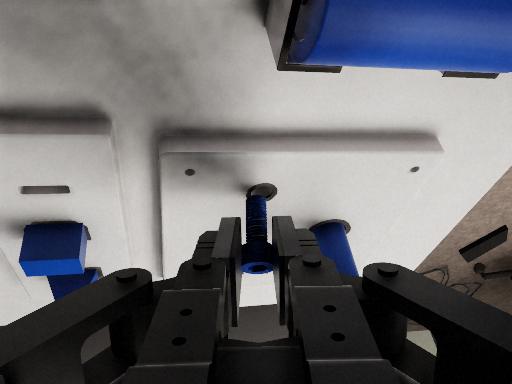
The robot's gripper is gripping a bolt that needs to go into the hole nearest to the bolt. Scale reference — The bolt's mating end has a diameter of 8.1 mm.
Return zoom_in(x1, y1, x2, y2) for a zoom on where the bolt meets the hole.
zoom_in(200, 170, 310, 280)
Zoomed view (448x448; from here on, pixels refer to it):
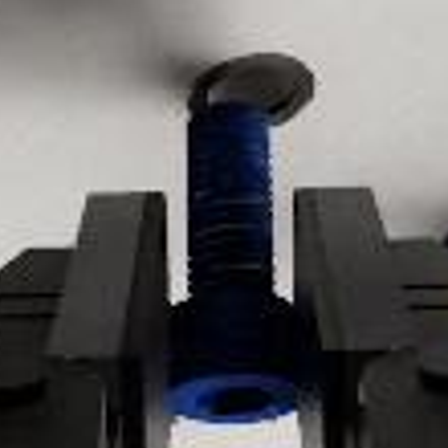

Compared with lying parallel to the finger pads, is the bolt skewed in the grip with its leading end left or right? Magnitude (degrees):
0°

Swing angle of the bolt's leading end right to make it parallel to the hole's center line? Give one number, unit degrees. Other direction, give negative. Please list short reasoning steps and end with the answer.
Leading end at (227, 120)
20 mm back along its center line: (232, 312)
If it were straight, that would be at (260, 300)
The difference has a component of 29.9 px left
At about 11.16 px/mm, that's 29.9 / 11.16 = 2.7 mm
Its back end leans asin(2.7 / 20) = 8° that way, so its leading end points right
Answer: -8

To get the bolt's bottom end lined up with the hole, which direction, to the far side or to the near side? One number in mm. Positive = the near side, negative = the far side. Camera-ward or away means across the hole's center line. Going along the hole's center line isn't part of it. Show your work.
Leading end at (227, 120), hole at (252, 94)
Gap along the axis ≈ 3.8 mm
Pushed straight in, it lands at (222, 88)
Its miss has a component of 11.4 px to the near side
Scale that way ≈ 6.05 px/mm
Offset = 11.4 / 6.05 = 1.9 mm
Answer: -1.9

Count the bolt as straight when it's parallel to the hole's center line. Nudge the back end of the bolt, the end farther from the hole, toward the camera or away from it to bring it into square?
Toward the camera

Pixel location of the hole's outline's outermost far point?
(256, 120)

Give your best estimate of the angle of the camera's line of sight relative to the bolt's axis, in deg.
60°

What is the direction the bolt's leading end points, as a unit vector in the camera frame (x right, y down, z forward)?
[-0.02, -0.86, 0.51]

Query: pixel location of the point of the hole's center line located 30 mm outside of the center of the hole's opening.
(304, 365)

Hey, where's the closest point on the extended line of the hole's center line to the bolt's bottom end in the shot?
(258, 125)
